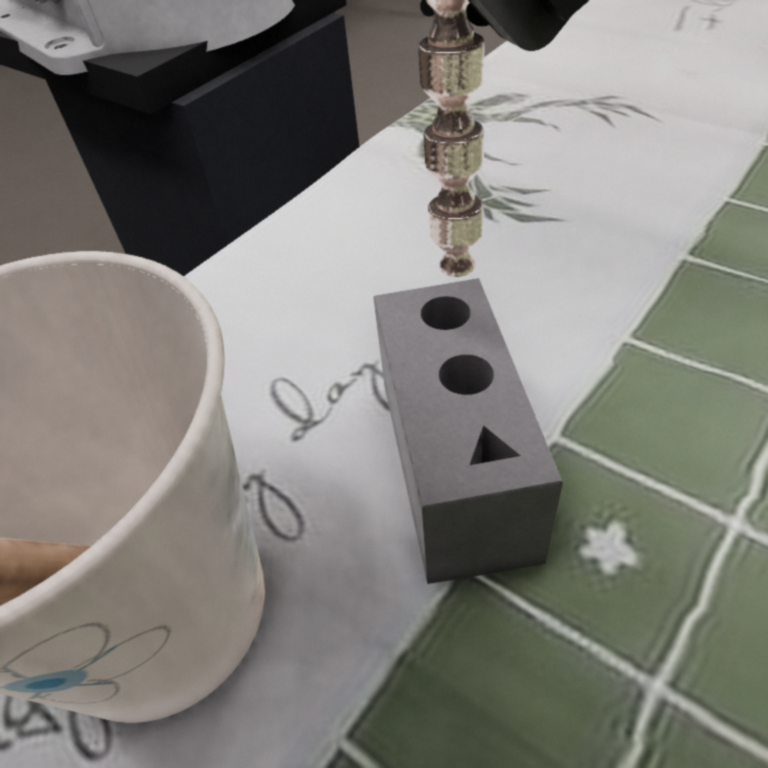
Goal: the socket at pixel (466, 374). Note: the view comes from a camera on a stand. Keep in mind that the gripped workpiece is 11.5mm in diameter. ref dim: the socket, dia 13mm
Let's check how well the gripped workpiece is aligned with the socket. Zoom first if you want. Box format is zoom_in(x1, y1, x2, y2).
zoom_in(250, 80, 640, 470)
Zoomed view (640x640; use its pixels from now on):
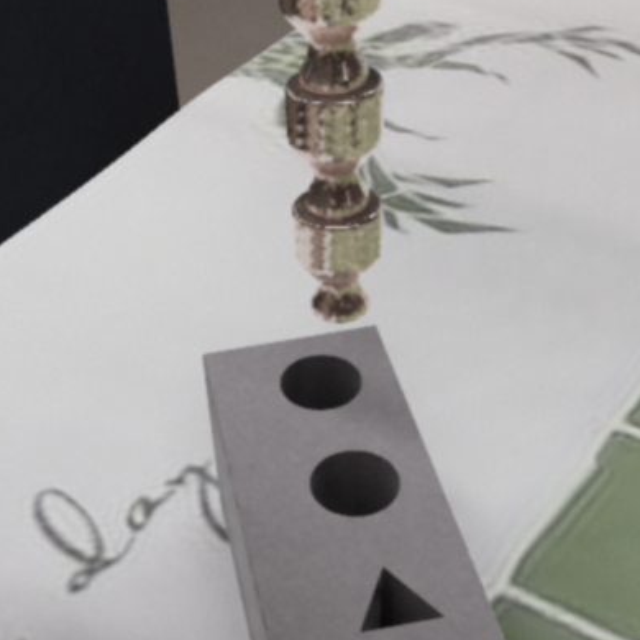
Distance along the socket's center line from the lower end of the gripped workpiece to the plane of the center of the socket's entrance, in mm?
22.6 mm
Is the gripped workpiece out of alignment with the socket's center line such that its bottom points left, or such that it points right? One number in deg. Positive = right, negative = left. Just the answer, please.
1
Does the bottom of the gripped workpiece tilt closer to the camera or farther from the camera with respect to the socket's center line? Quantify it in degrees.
4 degrees closer
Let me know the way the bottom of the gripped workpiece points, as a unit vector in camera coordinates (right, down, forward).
[0.10, 0.72, 0.69]
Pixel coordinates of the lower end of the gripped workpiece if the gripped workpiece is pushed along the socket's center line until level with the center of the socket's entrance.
[340, 426]
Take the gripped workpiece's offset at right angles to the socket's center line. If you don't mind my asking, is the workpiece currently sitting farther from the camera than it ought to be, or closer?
farther
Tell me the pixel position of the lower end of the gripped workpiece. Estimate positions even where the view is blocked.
[340, 308]
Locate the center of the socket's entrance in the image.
[354, 482]
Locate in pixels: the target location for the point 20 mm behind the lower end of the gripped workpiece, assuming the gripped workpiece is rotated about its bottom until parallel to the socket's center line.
[340, 178]
